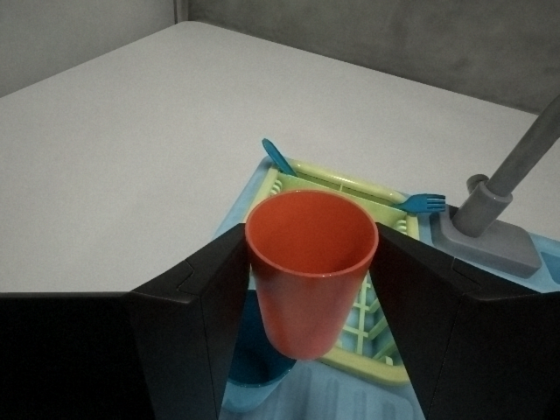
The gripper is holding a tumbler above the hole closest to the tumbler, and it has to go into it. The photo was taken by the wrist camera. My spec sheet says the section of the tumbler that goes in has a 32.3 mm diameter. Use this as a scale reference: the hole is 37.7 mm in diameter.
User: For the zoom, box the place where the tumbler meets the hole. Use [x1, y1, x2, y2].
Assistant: [120, 100, 440, 420]
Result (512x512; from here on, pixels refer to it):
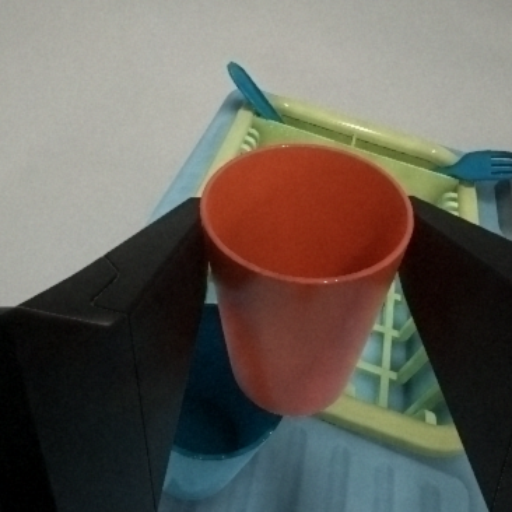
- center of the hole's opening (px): (212, 372)
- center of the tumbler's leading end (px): (290, 359)
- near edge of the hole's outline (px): (180, 448)
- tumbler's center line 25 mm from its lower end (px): (296, 295)
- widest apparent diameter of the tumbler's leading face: 122 px
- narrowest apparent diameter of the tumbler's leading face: 107 px
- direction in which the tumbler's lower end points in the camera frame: [-0.01, 0.79, 0.61]
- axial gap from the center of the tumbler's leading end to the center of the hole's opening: 5.4 mm
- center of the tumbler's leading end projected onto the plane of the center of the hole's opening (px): (286, 368)
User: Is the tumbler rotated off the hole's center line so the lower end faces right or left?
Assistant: right
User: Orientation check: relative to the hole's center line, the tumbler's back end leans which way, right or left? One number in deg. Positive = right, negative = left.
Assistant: -11
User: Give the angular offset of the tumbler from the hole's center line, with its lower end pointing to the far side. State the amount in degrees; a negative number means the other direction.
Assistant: -3
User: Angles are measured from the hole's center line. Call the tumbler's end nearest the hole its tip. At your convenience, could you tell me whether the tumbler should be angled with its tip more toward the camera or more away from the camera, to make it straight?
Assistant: Away
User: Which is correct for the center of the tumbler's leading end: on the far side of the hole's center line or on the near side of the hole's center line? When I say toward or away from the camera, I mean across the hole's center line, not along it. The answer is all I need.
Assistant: far side
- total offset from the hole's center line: 19.6 mm
